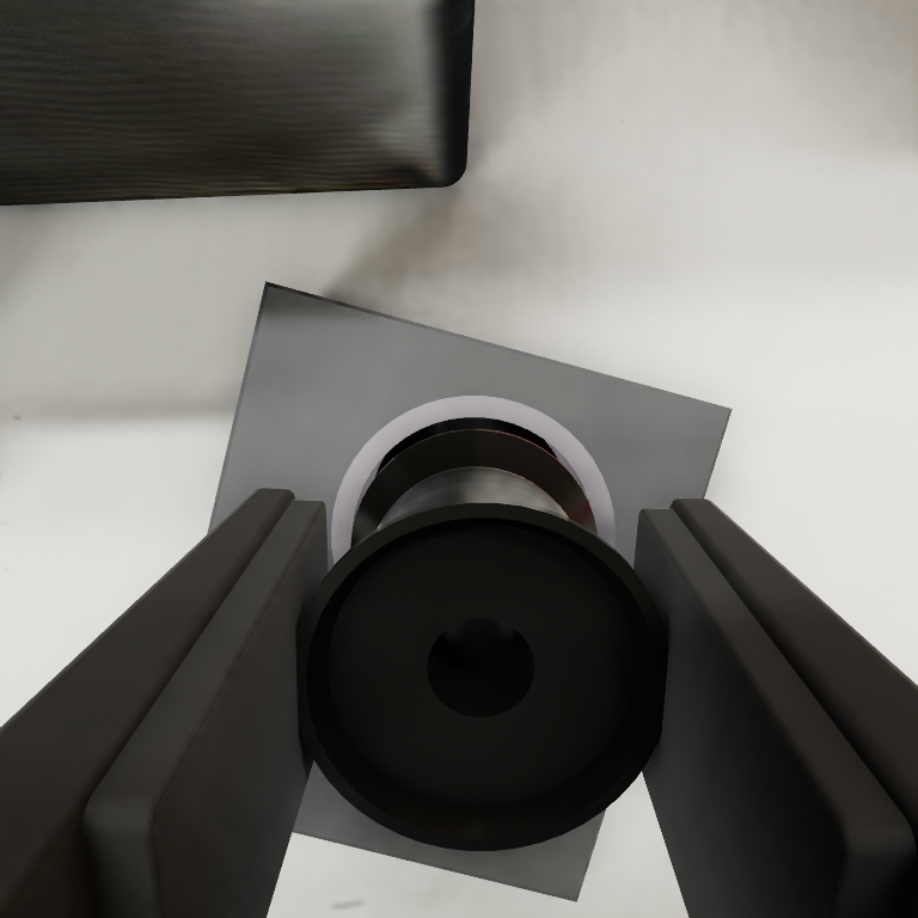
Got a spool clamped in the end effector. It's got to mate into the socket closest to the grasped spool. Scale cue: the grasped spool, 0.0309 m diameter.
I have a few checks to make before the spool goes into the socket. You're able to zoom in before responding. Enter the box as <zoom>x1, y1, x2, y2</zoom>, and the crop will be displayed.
<zoom>300, 300, 770, 770</zoom>
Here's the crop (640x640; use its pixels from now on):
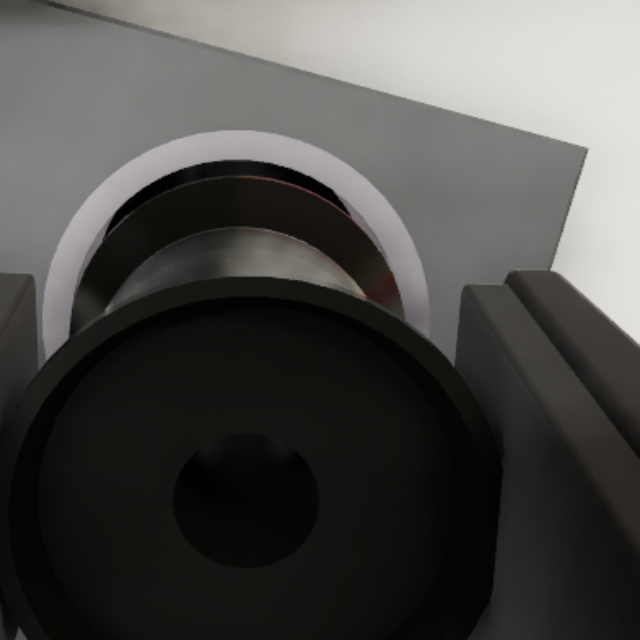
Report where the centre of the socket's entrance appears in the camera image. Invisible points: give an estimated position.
(236, 324)
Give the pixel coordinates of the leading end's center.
(237, 339)
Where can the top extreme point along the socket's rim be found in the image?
(236, 159)
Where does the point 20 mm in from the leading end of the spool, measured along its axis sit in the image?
(242, 428)
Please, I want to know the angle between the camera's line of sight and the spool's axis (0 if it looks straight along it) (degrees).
19
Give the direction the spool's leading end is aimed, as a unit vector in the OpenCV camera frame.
[0.00, -0.21, 0.98]
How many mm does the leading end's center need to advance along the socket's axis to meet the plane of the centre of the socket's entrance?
Can't tell exactly when looking along the axis: roughly 0 to 5 mm. A look from the side would settle it.
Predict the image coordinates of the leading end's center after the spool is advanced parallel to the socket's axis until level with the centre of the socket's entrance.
(236, 332)
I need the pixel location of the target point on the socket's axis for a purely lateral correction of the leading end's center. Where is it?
(236, 331)
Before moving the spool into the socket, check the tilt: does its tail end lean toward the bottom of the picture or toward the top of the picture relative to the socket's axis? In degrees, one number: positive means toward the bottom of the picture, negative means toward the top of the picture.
5
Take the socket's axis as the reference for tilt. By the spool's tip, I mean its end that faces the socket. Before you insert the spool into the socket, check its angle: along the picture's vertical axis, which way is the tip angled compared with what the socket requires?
Up
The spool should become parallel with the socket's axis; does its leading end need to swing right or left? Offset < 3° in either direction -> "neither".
neither
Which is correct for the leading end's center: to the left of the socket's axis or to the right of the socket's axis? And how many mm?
0.1 mm right
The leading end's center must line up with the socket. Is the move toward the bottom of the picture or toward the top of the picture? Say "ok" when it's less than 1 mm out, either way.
ok
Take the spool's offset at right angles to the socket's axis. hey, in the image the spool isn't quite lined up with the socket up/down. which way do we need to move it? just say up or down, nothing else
up
